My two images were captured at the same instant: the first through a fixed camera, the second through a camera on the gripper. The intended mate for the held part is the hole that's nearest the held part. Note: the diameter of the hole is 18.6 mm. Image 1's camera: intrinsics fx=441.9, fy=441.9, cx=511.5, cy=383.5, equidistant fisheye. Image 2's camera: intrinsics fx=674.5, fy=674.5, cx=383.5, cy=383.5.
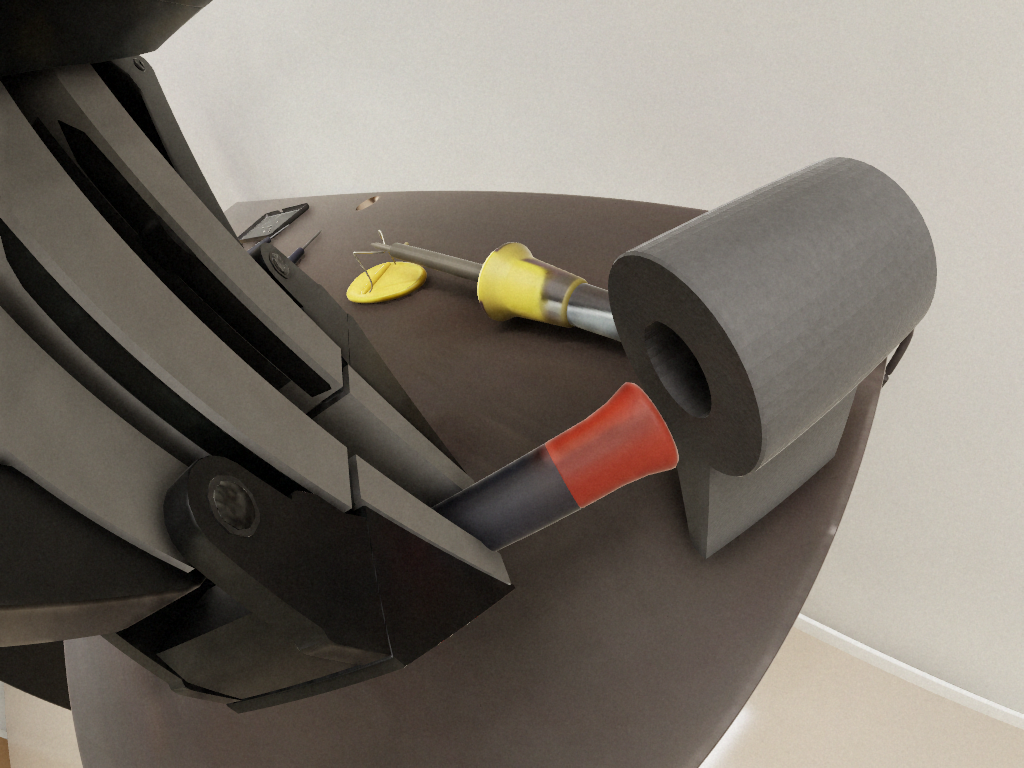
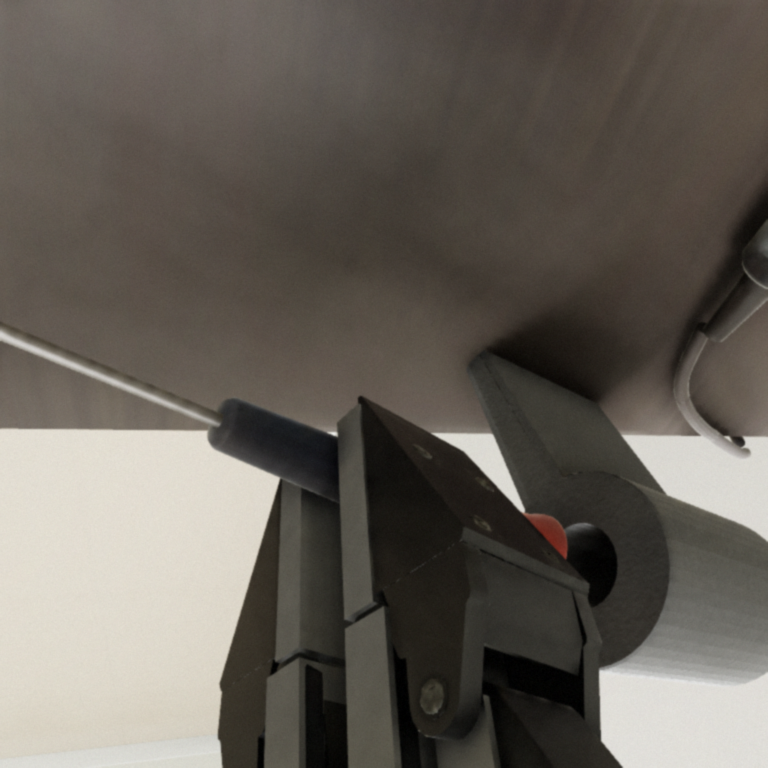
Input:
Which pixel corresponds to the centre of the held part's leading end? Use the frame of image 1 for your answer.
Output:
(654, 422)

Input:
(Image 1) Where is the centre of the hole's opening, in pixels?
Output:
(676, 370)

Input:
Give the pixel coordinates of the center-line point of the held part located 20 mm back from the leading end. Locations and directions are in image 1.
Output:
(549, 483)

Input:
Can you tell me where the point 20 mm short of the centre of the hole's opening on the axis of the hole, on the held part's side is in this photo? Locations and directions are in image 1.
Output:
(575, 431)

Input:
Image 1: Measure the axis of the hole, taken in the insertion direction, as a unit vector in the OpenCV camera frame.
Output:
[0.87, -0.49, 0.05]

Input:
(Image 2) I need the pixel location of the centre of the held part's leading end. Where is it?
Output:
(538, 551)

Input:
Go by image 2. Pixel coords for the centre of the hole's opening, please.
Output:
(580, 565)

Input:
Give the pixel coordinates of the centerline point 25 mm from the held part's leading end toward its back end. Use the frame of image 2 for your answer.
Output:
(460, 519)

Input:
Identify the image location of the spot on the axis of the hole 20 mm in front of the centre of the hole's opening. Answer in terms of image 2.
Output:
(519, 550)

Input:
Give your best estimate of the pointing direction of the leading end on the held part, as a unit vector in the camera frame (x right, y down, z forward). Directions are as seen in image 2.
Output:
[0.75, 0.39, 0.54]

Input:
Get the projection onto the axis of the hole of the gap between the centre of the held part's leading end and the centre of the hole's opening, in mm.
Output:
7.8 mm

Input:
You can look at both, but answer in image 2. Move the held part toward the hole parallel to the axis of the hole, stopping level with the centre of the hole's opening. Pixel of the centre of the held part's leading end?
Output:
(560, 557)

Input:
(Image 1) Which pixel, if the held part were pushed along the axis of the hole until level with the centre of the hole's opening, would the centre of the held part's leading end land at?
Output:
(690, 399)

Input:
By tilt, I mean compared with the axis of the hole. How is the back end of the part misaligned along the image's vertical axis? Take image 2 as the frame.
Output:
Tilted up

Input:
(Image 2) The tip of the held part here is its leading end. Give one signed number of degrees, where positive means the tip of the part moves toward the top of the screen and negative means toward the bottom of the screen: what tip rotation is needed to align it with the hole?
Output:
5

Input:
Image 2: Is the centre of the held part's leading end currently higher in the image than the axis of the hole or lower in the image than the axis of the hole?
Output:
higher

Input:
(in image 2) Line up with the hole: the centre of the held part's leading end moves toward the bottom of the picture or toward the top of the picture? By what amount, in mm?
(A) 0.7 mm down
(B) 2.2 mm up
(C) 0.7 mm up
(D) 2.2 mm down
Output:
A

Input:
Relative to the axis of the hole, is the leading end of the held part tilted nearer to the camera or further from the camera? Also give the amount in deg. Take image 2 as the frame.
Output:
0°

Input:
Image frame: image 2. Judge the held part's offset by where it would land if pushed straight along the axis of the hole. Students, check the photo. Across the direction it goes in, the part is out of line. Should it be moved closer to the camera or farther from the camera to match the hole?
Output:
Closer

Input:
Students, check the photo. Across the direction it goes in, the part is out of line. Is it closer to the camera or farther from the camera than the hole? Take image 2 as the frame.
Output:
Farther
